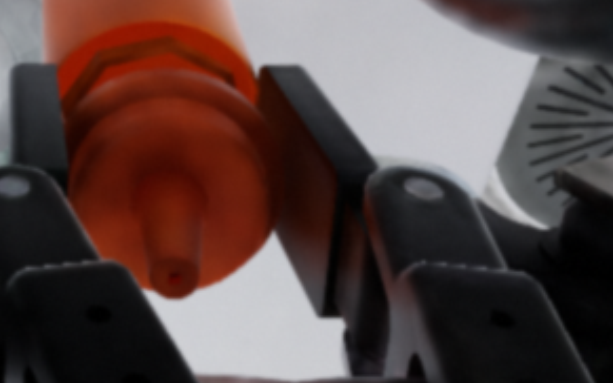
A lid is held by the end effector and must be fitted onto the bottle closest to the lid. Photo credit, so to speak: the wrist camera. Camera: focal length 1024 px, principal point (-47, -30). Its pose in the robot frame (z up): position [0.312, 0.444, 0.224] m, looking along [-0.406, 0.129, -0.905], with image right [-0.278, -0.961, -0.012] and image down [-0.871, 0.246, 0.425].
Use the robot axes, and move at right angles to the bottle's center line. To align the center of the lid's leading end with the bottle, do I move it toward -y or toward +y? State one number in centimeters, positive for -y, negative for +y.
+0.04

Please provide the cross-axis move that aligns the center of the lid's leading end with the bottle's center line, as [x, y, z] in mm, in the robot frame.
[3.7, -0.4, 0.0]

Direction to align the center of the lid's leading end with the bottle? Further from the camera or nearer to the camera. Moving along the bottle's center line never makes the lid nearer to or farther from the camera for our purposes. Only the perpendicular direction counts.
nearer

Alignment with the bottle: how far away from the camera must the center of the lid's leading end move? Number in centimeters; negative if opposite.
-0.37

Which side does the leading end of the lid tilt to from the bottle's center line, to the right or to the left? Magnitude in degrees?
right, 1.0°

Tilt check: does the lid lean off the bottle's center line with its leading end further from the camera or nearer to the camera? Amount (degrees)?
further, 12.8°

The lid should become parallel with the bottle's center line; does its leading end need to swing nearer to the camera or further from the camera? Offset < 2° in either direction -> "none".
nearer

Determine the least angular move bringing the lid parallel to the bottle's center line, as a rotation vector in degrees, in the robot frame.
[1, -13, 0]

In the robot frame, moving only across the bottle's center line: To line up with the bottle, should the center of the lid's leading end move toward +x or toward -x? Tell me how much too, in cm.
+x, 0.37 cm

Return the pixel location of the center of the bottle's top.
(153, 125)

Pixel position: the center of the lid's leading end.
(163, 173)

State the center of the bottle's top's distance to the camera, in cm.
16.9 cm

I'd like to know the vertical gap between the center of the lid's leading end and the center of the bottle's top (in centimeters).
0.79 cm

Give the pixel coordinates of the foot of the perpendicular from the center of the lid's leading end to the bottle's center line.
(161, 153)

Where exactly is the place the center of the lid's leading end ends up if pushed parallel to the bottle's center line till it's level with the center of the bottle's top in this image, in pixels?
(155, 143)

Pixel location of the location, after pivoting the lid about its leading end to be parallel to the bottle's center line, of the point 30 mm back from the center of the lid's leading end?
(204, 314)

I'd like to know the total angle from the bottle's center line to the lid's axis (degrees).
12.9°
